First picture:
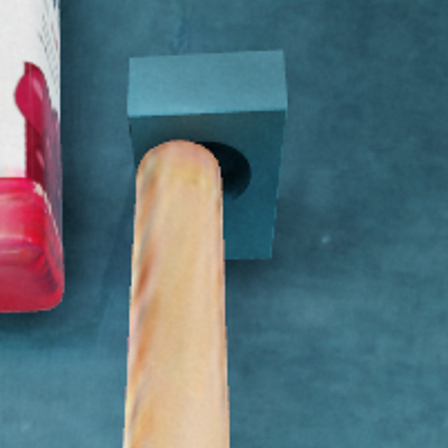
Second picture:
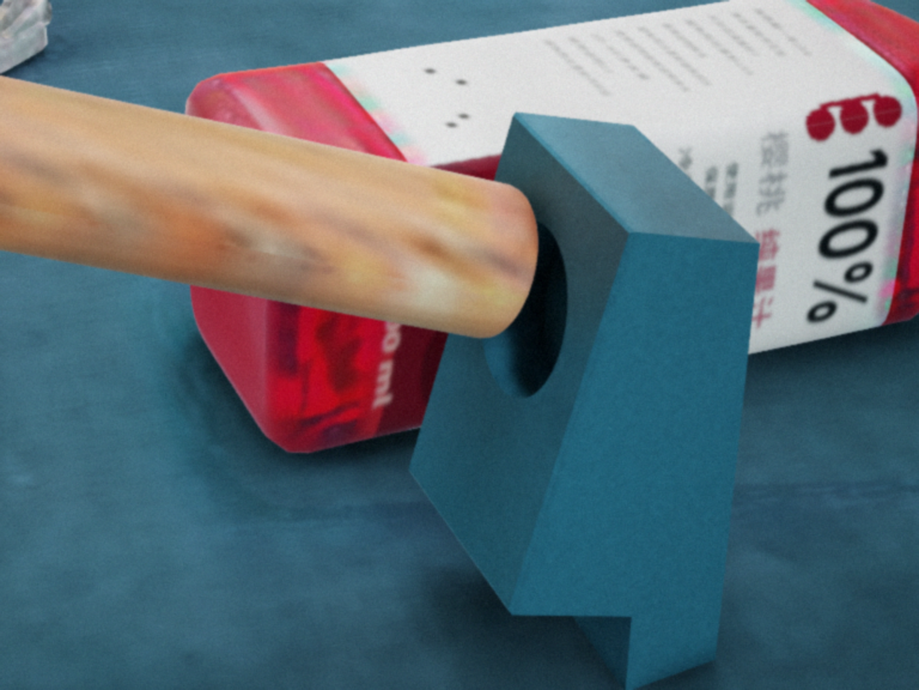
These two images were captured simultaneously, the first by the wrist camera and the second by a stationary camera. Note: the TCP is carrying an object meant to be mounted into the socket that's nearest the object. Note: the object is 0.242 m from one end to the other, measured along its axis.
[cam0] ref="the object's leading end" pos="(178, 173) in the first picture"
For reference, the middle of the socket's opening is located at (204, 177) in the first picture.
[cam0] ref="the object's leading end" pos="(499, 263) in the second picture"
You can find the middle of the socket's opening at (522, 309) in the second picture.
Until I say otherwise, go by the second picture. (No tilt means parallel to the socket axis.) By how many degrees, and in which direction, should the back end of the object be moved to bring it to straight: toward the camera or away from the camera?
3°, away from the camera
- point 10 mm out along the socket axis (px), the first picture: (205, 201)

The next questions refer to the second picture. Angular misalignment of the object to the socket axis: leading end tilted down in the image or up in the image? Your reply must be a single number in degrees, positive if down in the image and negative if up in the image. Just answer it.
6
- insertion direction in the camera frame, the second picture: [0.89, 0.06, 0.46]

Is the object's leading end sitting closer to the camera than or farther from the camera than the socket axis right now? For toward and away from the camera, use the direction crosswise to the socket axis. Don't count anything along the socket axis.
farther

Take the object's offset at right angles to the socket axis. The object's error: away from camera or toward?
Away from the camera.
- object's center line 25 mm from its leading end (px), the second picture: (367, 236)
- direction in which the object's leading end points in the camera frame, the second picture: [0.85, 0.15, 0.50]
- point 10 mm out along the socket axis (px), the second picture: (468, 305)
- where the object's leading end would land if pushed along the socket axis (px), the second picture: (510, 264)
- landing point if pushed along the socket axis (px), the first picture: (178, 168)

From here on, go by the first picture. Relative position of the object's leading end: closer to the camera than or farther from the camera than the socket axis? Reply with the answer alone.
closer
